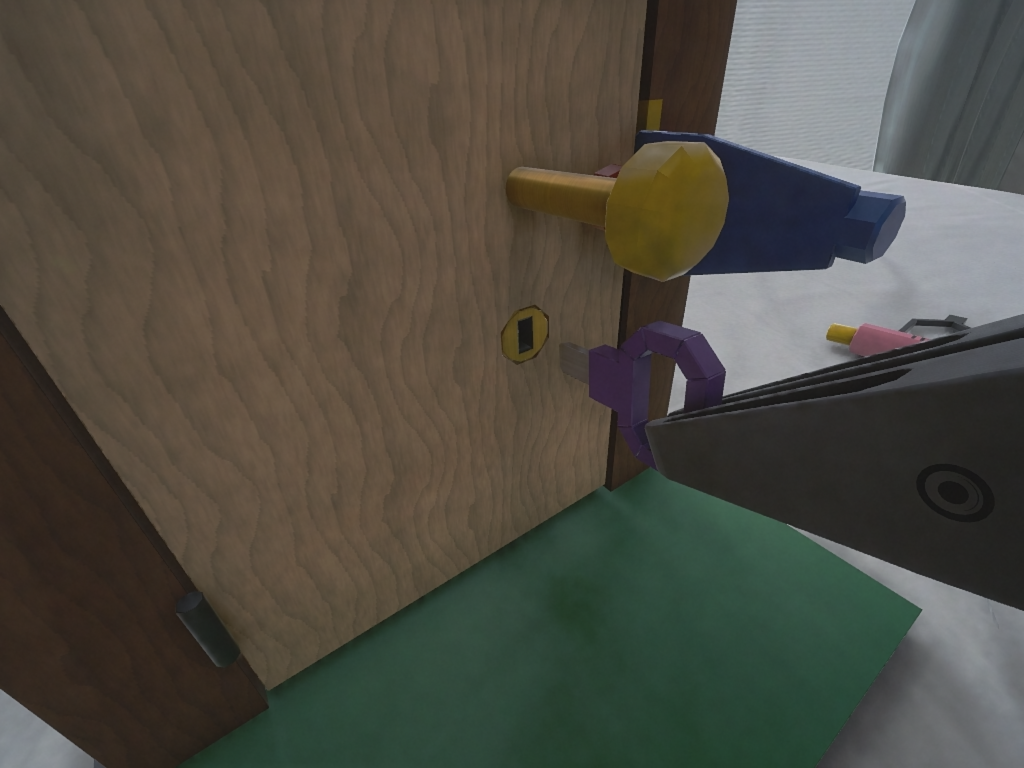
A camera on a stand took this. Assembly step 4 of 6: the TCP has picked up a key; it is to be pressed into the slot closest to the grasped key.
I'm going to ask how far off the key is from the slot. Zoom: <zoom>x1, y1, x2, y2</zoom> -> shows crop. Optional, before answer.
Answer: <zoom>480, 300, 650, 470</zoom>
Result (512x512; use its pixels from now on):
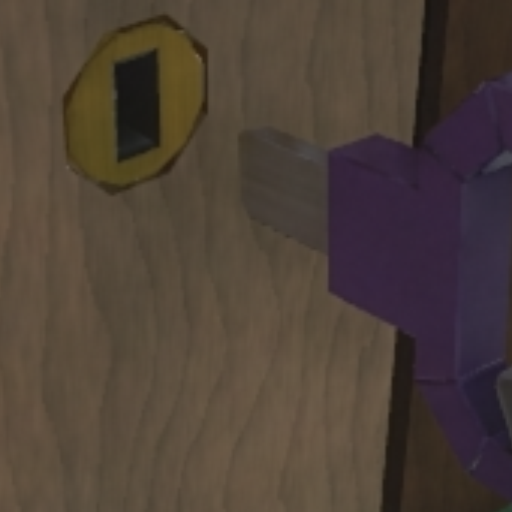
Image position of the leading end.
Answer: (243, 165)
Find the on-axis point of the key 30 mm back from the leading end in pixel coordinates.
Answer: (477, 270)
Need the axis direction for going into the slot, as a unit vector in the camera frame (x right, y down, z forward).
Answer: [-0.57, -0.43, 0.70]
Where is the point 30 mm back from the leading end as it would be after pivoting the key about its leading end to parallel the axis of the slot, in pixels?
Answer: (481, 305)
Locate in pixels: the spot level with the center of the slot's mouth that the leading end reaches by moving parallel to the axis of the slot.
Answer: (139, 104)
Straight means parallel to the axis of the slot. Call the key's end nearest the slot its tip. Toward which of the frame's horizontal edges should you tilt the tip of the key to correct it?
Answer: Toward the top edge
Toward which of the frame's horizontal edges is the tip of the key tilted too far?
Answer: Toward the bottom edge
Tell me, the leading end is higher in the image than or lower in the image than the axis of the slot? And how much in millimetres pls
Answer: 0 mm
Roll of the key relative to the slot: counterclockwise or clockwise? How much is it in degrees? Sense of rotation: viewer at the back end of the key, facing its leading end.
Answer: 0°
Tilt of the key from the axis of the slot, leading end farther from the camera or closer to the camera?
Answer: farther
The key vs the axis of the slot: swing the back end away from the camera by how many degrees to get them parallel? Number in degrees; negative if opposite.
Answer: 6
